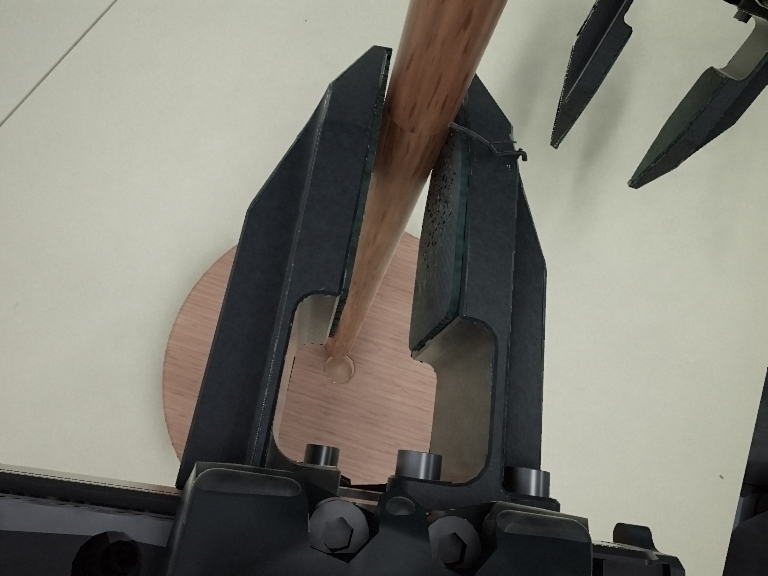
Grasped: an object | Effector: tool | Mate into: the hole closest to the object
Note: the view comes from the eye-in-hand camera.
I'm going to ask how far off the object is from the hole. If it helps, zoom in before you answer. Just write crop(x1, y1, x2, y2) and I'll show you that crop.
crop(280, 300, 400, 420)
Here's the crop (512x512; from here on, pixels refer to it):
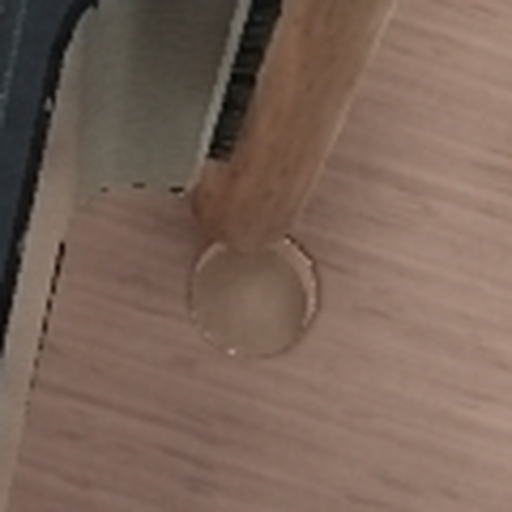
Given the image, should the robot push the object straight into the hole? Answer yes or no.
No. Tilt the object's top 4° toward the bottom of the picture, pivoting on its lower end. Move the object 1.2 mm to the right and 9.6 mm toward the bottom of the picture. Then guide it straight in.
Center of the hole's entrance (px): [254, 290]
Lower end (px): [246, 193]
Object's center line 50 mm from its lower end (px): [302, 32]
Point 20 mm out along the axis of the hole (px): [269, 260]
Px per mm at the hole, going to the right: 9.9
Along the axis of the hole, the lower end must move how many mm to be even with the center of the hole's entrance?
Can't tell exactly when looking along the axis: probably 0 to 22 mm. A side view would help.
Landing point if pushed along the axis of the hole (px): [245, 196]
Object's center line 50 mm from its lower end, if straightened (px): [287, 78]
